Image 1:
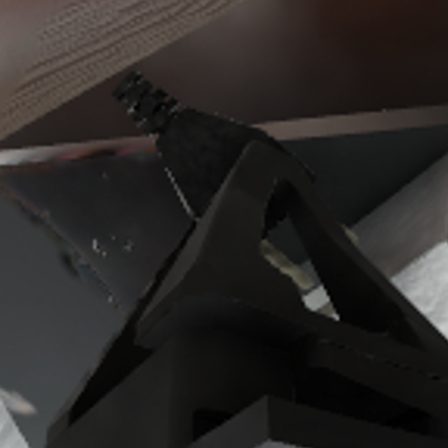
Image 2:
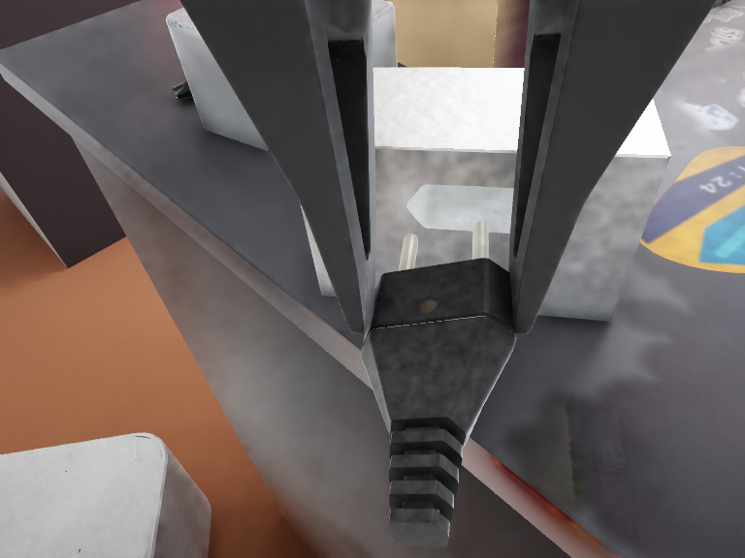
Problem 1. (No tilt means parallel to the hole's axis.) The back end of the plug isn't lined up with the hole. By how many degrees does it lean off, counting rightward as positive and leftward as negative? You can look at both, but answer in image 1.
-4°
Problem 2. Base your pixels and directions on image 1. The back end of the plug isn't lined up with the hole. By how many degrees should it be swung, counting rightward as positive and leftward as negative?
+4°
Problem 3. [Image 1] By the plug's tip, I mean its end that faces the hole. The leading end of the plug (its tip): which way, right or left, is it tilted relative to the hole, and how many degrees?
Right, 4°
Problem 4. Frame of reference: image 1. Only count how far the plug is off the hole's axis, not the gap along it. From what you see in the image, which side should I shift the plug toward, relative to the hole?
The left
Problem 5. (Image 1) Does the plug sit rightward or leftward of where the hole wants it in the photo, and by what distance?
Rightward, 7.9 mm
